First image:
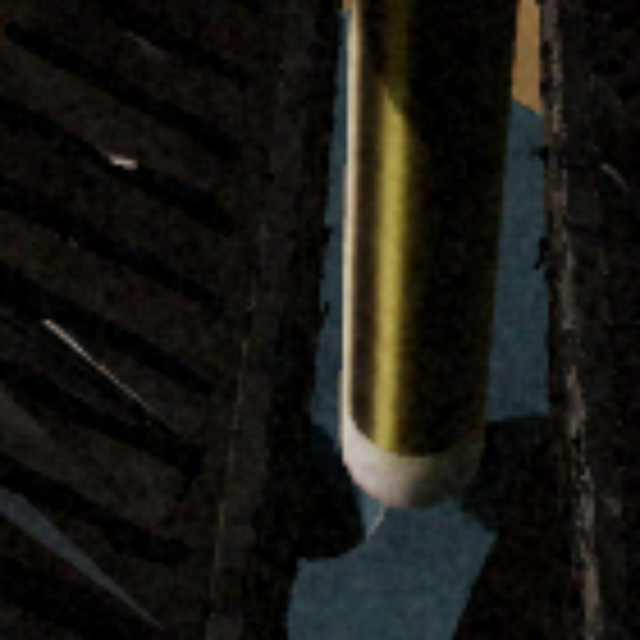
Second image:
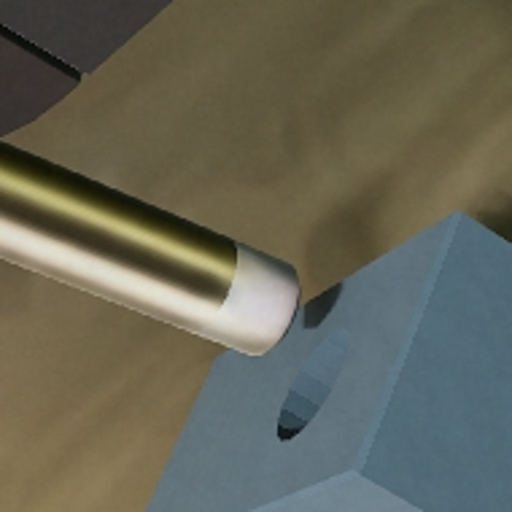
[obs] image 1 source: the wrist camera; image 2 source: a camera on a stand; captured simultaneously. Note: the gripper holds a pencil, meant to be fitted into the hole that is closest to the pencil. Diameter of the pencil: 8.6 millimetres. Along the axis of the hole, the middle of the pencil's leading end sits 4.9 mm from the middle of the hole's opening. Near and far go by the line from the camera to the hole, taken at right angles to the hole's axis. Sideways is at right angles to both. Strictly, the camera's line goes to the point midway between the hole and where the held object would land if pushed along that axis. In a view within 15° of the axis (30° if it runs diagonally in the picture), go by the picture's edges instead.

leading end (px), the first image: (411, 447)
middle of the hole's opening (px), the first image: (304, 473)
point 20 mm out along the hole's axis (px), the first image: (392, 294)
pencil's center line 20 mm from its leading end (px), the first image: (421, 267)
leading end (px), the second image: (277, 311)
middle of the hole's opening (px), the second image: (312, 384)
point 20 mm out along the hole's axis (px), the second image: (111, 265)
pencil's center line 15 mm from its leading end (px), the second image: (127, 250)
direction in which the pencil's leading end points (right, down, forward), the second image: [0.78, 0.39, 0.49]
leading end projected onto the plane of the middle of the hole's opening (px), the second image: (323, 339)
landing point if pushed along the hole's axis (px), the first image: (390, 488)
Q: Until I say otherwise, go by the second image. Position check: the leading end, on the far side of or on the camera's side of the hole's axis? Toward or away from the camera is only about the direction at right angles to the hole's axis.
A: far side
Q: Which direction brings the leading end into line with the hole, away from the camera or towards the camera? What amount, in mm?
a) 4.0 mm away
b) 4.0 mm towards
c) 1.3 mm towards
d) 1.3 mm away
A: b
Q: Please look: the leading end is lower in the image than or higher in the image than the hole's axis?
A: higher
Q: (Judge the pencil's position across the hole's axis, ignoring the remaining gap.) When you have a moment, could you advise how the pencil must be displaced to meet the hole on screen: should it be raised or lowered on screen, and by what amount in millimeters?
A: Lowered, 3.7 mm
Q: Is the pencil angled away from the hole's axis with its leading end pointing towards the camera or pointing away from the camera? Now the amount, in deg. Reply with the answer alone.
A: 12.1° away
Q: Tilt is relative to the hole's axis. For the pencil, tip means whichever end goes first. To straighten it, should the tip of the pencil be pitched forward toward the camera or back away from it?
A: The tip should be pitched forward toward the camera.
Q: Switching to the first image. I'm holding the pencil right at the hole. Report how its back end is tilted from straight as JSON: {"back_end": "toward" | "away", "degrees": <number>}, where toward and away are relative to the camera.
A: {"back_end": "toward", "degrees": 7.8}
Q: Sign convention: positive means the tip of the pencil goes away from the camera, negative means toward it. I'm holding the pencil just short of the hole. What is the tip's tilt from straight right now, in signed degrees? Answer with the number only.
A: 7.8
